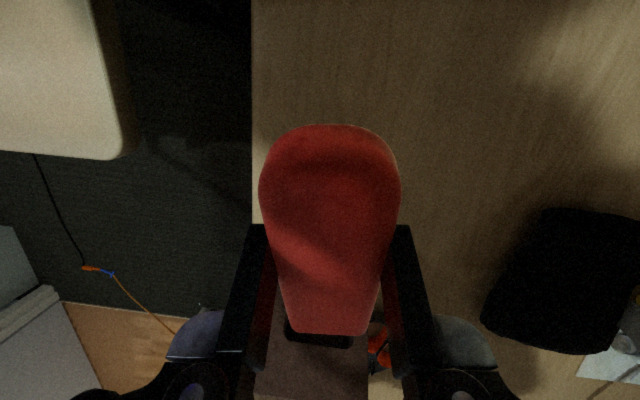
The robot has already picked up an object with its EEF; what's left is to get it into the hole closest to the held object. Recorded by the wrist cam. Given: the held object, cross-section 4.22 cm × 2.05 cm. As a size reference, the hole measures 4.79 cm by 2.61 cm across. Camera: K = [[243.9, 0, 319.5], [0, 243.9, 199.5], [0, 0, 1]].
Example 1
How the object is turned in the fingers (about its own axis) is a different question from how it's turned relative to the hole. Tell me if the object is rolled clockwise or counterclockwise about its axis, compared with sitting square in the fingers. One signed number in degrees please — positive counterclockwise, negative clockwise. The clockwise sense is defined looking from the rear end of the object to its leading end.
-1
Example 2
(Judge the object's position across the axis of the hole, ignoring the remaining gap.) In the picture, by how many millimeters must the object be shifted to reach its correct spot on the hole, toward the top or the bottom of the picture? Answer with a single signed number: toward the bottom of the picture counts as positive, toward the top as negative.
-2.5 mm
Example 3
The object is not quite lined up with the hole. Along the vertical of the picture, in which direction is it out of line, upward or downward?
Downward
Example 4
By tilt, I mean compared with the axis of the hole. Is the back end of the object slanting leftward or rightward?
It slants leftward.
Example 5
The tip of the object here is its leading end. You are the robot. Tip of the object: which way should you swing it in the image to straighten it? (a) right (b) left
b
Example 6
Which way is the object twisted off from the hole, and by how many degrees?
Counterclockwise, 4°
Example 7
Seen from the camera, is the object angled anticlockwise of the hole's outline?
Yes
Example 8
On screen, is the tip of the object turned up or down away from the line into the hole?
down
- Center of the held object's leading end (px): [328, 314]
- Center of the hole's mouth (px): [319, 323]
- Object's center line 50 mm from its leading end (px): [328, 272]
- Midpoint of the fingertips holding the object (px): [328, 238]
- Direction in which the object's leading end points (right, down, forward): [0.02, 0.69, 0.72]
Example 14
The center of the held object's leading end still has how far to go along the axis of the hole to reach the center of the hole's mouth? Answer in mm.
Unclear from nearly end-on: about 30 to 50 mm. A side view would settle it.
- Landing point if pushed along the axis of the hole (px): [323, 327]
